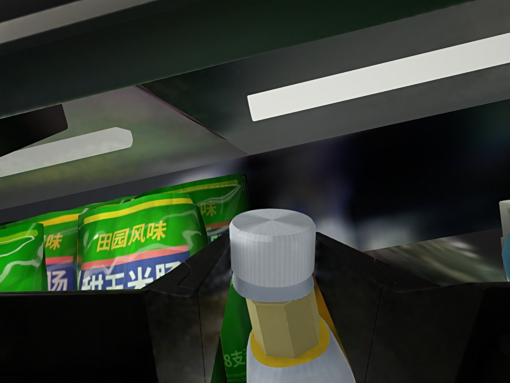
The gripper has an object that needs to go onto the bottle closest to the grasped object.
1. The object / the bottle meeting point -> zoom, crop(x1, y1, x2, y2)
crop(170, 210, 320, 360)
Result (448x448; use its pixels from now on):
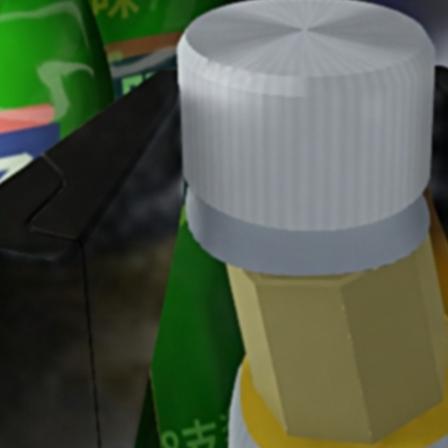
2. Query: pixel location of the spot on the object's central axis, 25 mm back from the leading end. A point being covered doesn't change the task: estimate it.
(304, 39)
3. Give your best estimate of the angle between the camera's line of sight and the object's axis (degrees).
58 degrees
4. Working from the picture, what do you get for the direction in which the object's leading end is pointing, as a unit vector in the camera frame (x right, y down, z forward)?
[0.01, 0.98, 0.21]
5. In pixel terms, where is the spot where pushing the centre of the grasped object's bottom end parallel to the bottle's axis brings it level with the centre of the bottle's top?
(311, 229)
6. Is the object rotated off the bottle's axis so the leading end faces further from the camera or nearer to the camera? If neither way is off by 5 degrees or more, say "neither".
further
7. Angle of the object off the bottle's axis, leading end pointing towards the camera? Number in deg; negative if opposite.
-7
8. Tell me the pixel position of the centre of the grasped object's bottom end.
(304, 195)
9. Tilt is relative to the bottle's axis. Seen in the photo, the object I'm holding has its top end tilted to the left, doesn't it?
No
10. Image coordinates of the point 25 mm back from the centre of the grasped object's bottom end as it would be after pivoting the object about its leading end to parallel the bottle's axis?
(270, 37)
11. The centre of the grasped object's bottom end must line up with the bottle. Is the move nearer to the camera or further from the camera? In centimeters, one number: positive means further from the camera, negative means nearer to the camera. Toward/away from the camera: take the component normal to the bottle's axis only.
0.0
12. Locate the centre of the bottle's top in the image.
(324, 226)
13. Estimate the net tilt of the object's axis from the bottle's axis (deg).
13 degrees
